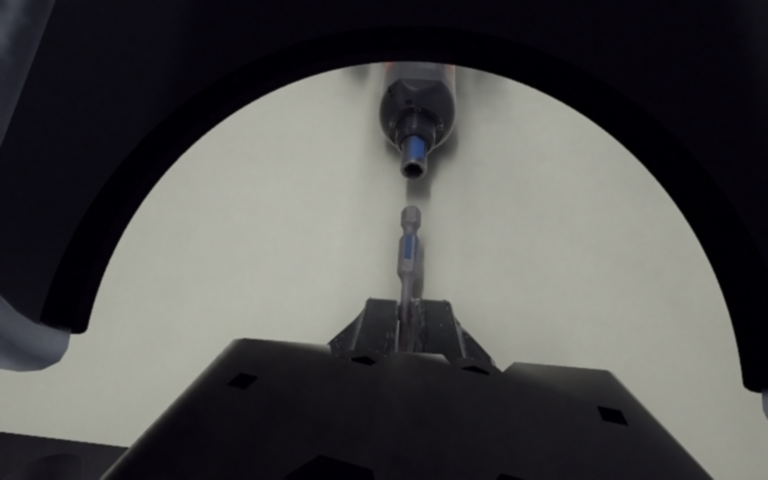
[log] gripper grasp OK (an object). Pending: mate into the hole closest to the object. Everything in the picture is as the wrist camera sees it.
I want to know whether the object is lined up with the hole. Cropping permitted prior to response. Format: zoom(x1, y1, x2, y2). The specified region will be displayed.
zoom(350, 130, 520, 300)
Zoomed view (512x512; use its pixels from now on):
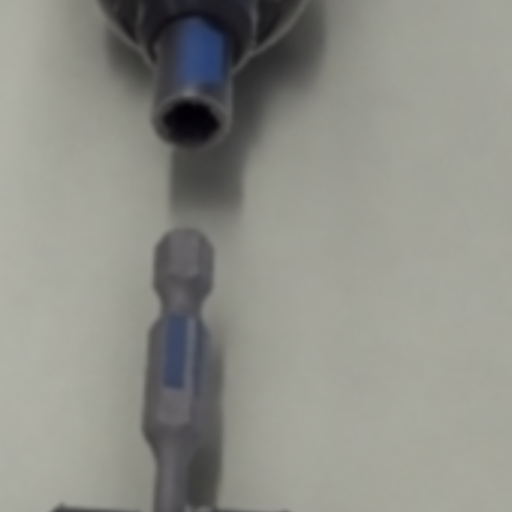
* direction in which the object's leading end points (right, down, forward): [0.09, -0.87, 0.48]
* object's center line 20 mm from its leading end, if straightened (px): (176, 380)
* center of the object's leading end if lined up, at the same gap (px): (183, 236)
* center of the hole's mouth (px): (190, 123)
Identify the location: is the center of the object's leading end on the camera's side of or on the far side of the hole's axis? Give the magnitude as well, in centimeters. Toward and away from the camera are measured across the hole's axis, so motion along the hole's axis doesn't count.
0.06 cm to the far side
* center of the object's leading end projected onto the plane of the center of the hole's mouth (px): (192, 127)
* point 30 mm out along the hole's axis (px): (178, 310)
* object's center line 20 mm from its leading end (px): (176, 389)
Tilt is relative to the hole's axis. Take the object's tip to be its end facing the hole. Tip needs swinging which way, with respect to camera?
Away from the camera.
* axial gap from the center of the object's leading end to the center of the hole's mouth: 1.91 cm
